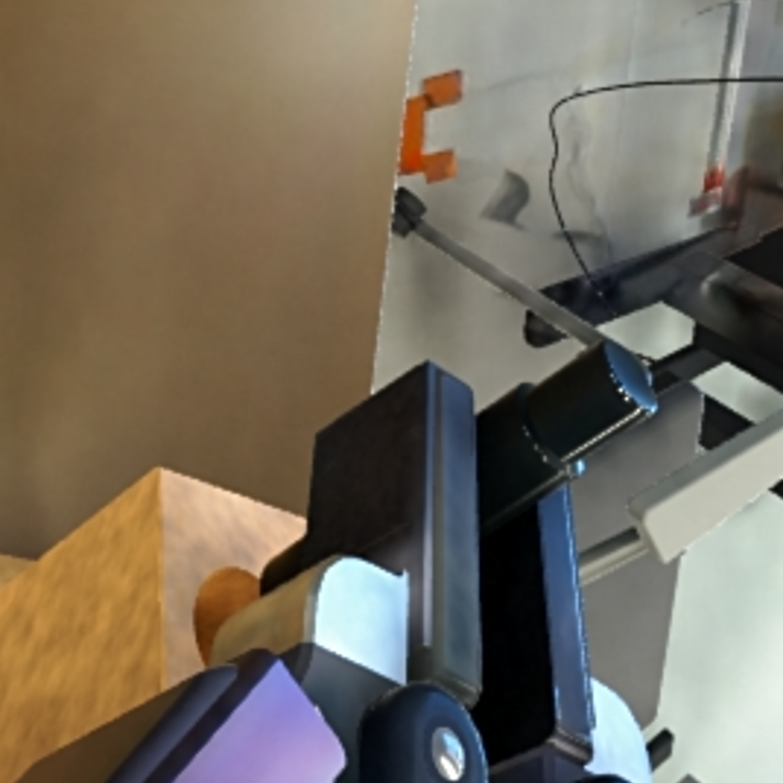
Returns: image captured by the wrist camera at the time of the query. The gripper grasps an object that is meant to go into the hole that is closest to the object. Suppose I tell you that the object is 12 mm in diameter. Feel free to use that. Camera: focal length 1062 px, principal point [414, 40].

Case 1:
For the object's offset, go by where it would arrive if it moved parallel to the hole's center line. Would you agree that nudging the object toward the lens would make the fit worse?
No

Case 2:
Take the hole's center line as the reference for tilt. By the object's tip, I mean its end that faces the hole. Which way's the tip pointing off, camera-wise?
Away from the camera.

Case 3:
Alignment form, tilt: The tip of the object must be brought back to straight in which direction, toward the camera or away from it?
The tip must be brought back 2° toward the camera.
